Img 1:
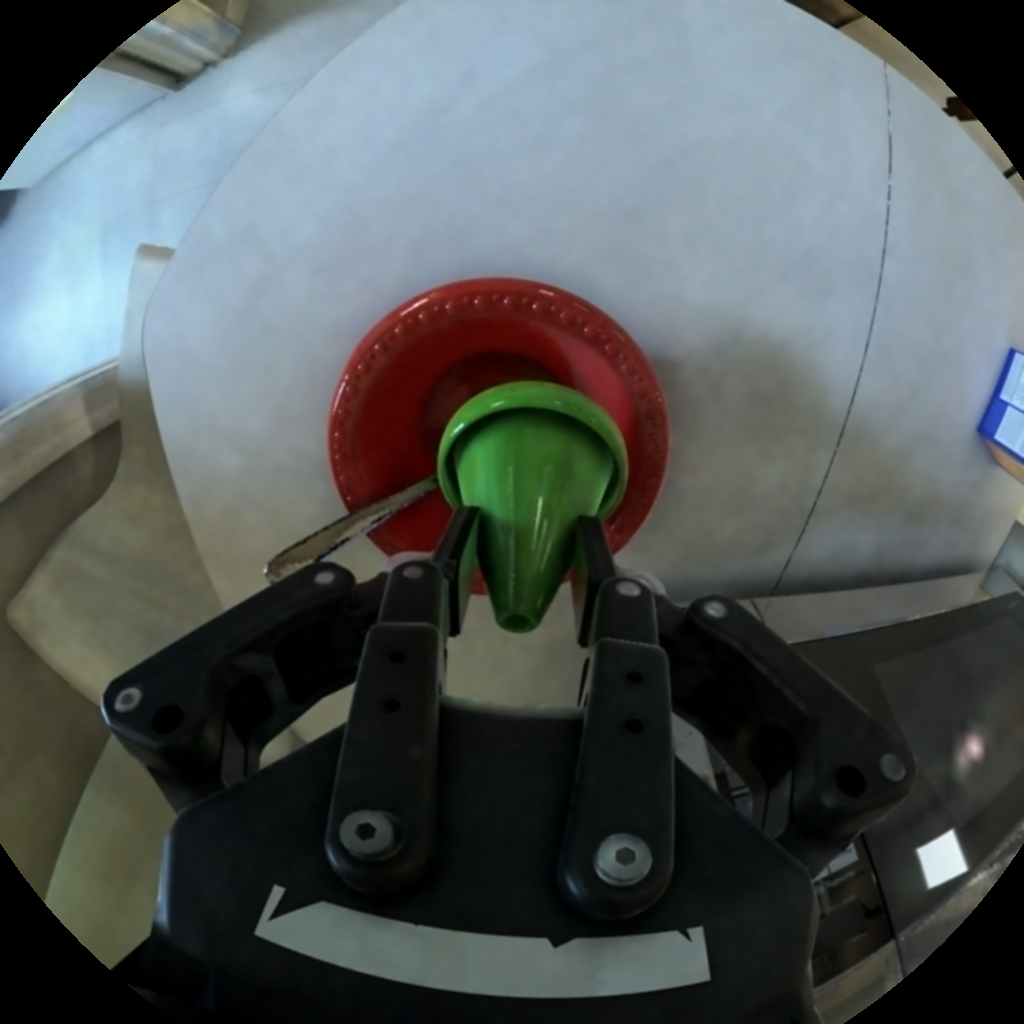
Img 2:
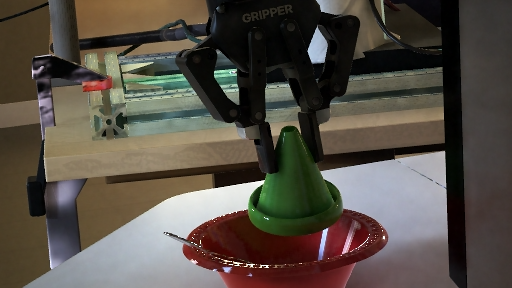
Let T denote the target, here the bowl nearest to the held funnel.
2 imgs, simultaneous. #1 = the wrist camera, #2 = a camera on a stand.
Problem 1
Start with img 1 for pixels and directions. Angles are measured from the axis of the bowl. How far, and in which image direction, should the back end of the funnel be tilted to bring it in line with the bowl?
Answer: 6.4° to the right
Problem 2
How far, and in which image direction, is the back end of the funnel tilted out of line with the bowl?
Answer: 6.4° to the left
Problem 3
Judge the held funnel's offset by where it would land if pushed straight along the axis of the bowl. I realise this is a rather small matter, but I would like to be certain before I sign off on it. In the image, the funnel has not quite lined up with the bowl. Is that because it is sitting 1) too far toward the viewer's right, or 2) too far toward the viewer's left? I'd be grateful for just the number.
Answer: 1
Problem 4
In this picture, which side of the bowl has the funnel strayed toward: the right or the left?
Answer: It has strayed toward the right.
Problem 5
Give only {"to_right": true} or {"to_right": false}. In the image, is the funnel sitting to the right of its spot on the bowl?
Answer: {"to_right": true}
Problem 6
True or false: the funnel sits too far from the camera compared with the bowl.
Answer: False
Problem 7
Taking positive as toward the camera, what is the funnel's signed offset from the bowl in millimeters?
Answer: +8.3 mm
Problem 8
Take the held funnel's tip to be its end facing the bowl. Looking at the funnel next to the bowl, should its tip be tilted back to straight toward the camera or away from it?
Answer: Its tip should be tilted back away from the camera.
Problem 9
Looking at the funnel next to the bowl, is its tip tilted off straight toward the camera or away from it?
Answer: Its tip is tilted off toward the camera.
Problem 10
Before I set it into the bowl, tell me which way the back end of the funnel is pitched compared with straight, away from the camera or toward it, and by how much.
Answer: Away from the camera by 11.9°
